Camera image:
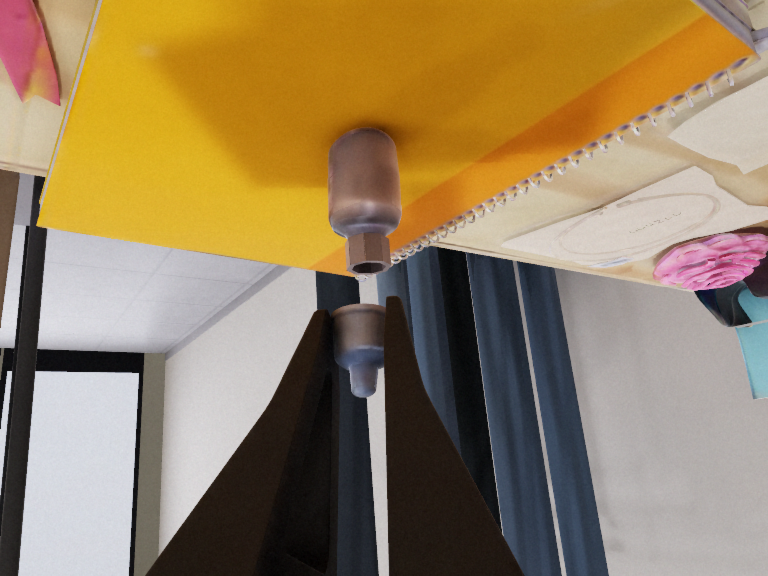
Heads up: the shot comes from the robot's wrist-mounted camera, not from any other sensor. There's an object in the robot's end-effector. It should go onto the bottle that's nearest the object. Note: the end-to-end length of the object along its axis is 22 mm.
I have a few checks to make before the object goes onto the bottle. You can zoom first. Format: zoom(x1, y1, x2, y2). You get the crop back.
zoom(260, 200, 470, 410)
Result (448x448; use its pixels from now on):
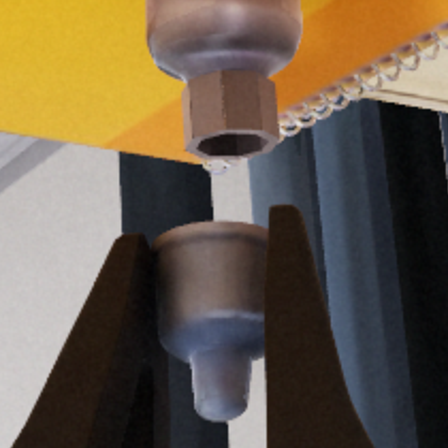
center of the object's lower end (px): (217, 249)
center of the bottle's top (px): (232, 145)
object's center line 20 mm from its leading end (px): (220, 399)
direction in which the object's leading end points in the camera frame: [-0.04, -0.87, 0.49]
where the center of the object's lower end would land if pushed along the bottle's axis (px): (209, 138)
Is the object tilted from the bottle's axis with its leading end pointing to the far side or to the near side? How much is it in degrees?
far side, 12°
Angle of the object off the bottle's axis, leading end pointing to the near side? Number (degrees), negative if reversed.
-12
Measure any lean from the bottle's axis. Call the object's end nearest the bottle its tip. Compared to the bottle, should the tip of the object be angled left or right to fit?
Left.
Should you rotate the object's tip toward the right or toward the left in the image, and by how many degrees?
Toward the left, 2°
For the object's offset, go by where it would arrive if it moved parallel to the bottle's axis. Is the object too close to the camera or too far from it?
Too close
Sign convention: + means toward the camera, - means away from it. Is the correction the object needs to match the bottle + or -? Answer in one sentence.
The correction is -.
